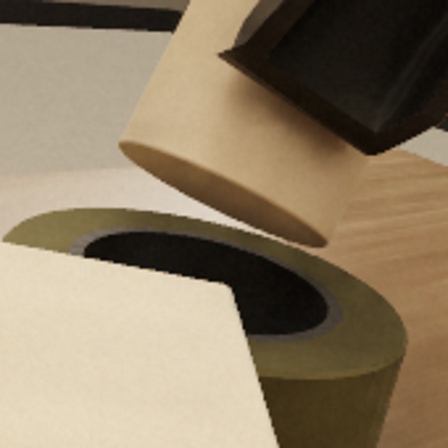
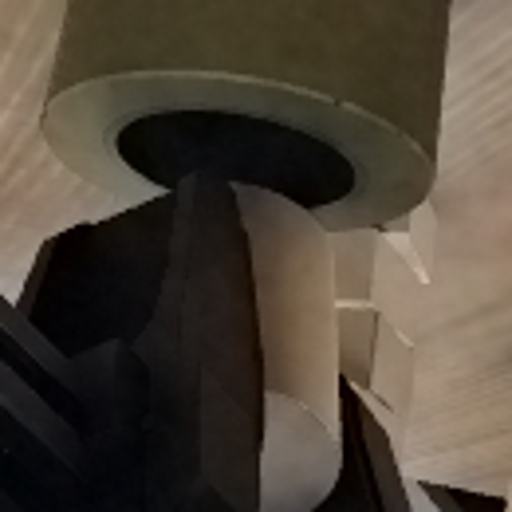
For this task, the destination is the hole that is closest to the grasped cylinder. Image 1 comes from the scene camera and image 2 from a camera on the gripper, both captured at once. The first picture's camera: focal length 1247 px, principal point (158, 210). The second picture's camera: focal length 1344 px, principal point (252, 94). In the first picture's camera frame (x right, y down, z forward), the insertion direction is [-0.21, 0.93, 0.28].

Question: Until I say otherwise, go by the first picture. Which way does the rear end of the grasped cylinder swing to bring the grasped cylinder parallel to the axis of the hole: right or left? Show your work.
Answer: Leading end at (221, 197)
10 mm back along its center line: (257, 123)
If it were straight, that would be at (240, 117)
The difference has a component of 17.9 px right
At about 8.37 px/mm, that's 17.9 / 8.37 = 2.1 mm
Its rear end leans asin(2.1 / 10) = 12° that way, so its leading end points left
Final answer: left
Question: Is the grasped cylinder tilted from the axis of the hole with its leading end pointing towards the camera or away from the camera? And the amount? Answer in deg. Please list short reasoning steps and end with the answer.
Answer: If it were straight, the grasped cylinder would be seen about 75° from end-on
It's seen about 98° from end-on
Its rear end leans 98 - 75 = 23° away from the camera, so its leading end points towards the camera
Final answer: 23° towards
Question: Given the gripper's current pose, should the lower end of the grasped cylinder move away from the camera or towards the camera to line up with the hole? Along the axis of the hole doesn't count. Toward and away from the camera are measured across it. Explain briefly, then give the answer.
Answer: The first picture: leading end at (221, 197), hole at (205, 279)
The second picture: leading end at (227, 261), hole at (235, 164)
Let g be the gap along the axis, d the offset away from the first picture's camera, and s the offset to the right in the first picture
s ≈ -0.5 mm
In the first picture it looks 10.0 mm out along the axis: 0.95 g + 0.33 d = 10.0
In the second picture it looks 12.6 mm out along the axis: 0.93 g - 0.35 d - 0.13 s = 12.6
Solving: g = 11.9 mm, d = -4.1 mm
Final answer: away
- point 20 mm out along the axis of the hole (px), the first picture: (242, 127)
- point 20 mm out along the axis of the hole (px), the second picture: (212, 310)
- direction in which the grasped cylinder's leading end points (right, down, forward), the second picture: [0.03, -0.64, 0.77]
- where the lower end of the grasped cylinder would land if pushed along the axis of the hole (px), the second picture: (240, 176)
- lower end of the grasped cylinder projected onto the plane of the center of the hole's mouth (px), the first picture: (199, 288)
